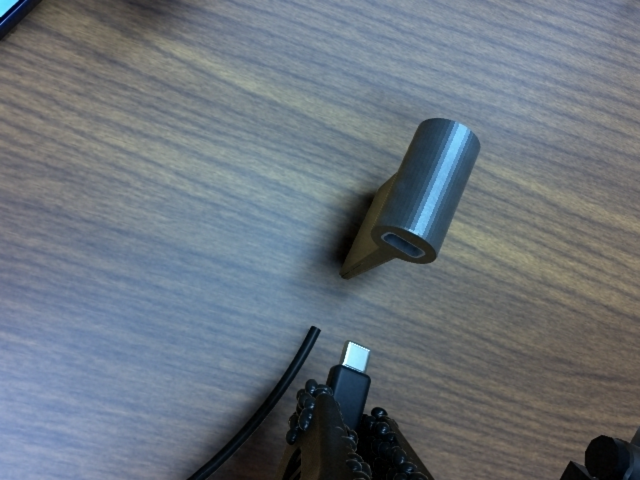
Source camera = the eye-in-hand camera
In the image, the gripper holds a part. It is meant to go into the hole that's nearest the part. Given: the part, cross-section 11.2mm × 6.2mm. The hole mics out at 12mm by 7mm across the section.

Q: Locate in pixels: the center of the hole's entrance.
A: (402, 245)
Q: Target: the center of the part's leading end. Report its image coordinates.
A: (359, 344)
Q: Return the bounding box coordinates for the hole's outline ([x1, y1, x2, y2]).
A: [381, 232, 425, 257]
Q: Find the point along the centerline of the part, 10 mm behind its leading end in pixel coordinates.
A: (349, 378)
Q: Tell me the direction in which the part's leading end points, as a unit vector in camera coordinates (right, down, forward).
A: [0.28, -0.86, 0.42]
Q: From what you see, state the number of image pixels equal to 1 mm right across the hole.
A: 3.4
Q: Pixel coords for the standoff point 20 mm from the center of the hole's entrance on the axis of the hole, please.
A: (377, 303)
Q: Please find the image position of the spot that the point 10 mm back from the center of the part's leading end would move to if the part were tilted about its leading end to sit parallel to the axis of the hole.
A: (344, 377)
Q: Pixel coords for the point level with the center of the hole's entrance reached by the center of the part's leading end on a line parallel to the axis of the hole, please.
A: (402, 242)
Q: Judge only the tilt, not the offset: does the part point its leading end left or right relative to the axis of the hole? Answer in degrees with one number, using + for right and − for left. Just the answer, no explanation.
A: -8
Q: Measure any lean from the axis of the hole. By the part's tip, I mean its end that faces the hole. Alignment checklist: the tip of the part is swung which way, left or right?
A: left
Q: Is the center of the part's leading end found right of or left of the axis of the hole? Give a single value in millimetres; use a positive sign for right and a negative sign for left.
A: -0.4
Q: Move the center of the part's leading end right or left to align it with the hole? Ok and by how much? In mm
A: right, 0.4 mm
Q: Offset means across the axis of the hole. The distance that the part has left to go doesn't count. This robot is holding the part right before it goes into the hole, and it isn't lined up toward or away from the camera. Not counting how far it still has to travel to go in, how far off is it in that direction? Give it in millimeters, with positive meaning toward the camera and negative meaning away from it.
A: +1.8 mm
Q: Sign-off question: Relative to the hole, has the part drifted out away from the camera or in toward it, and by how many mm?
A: In toward the camera, 1.8 mm
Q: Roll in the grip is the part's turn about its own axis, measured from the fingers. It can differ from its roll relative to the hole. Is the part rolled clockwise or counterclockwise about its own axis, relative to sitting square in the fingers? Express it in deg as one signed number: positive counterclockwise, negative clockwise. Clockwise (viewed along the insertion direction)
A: 1
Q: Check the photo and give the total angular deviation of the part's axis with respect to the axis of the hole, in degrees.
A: 8°
